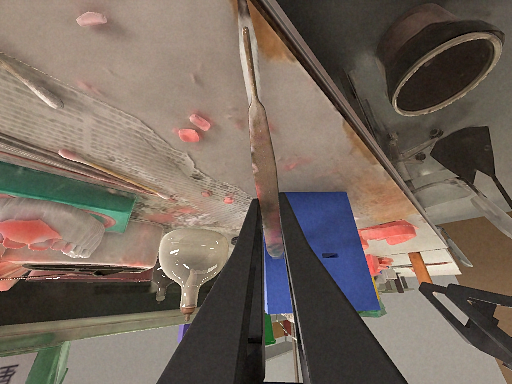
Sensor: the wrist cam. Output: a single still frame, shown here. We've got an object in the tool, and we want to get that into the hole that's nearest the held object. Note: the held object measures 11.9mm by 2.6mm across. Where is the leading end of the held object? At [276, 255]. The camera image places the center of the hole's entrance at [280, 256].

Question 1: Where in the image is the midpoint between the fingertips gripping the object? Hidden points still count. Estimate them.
[269, 201]
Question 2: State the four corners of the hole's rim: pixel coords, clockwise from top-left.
[271, 254], [288, 254], [288, 258], [272, 259]
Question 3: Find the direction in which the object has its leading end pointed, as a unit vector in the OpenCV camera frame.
[0.14, 0.72, 0.67]
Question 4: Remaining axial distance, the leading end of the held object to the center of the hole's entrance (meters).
Can't tell exactly when looking along the axis: roughly 0.0020 to 0.0180 m. A look from the side would settle it.
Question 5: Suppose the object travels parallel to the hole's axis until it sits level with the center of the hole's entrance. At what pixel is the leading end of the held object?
[275, 256]
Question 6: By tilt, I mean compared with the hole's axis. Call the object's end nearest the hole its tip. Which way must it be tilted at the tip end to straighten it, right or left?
left
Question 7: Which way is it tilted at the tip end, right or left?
right
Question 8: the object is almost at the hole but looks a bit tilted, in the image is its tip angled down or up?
its tip is angled down.
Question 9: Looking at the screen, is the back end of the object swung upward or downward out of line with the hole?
upward
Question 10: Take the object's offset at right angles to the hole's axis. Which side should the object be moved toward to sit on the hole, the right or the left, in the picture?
right
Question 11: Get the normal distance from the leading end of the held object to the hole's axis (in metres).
0.0036
